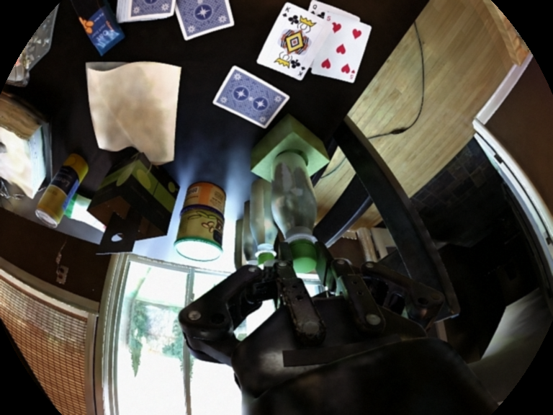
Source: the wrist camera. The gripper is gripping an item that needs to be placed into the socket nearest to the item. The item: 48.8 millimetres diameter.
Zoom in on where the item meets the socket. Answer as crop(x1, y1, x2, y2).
crop(180, 130, 350, 300)
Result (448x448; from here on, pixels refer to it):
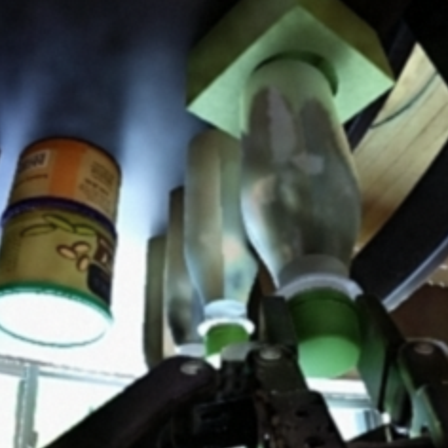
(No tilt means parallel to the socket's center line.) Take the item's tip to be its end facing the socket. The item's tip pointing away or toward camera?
away
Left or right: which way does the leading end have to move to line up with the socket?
right
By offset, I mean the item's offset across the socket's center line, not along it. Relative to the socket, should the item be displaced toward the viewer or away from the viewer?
Toward the viewer
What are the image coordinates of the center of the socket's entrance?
(293, 87)
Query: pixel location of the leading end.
(286, 101)
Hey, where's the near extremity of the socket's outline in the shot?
(286, 50)
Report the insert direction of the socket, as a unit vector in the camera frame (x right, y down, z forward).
[-0.07, -0.79, 0.61]
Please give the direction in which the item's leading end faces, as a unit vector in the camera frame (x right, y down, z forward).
[-0.02, -0.62, 0.78]
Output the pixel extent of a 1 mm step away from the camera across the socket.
1.4
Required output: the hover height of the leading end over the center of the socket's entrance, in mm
7.5
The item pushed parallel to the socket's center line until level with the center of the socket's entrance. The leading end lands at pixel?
(284, 92)
